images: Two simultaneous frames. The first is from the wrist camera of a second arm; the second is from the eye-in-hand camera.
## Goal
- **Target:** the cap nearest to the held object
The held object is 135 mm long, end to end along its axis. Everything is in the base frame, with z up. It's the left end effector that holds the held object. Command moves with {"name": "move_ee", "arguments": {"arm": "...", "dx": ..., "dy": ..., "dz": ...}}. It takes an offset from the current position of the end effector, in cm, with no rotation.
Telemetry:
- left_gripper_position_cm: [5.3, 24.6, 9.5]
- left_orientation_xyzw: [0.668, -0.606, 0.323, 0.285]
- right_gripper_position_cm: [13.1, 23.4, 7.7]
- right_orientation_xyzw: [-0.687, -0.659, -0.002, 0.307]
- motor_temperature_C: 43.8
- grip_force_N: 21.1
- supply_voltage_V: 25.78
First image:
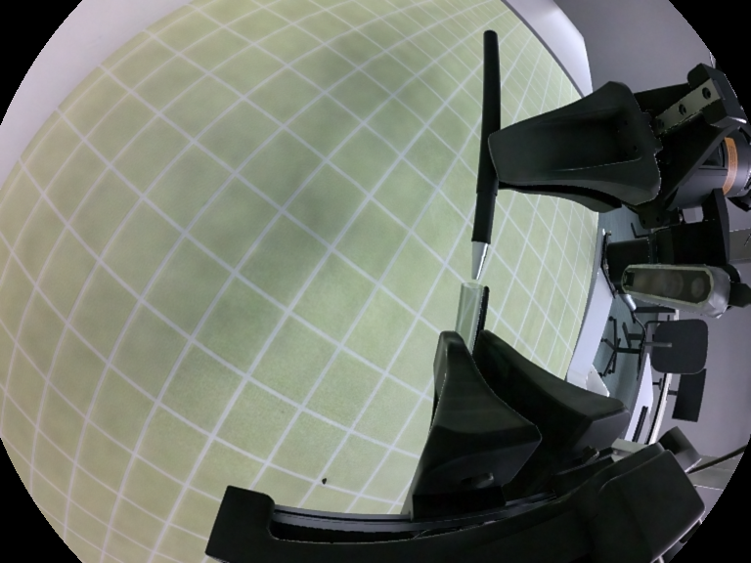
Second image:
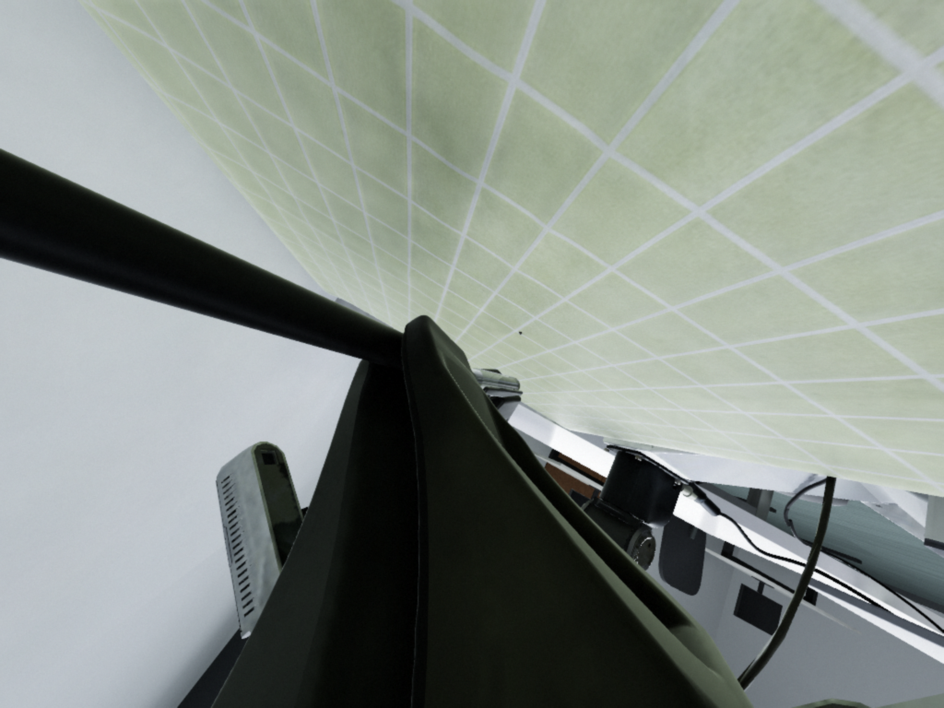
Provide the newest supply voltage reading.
25.78 V
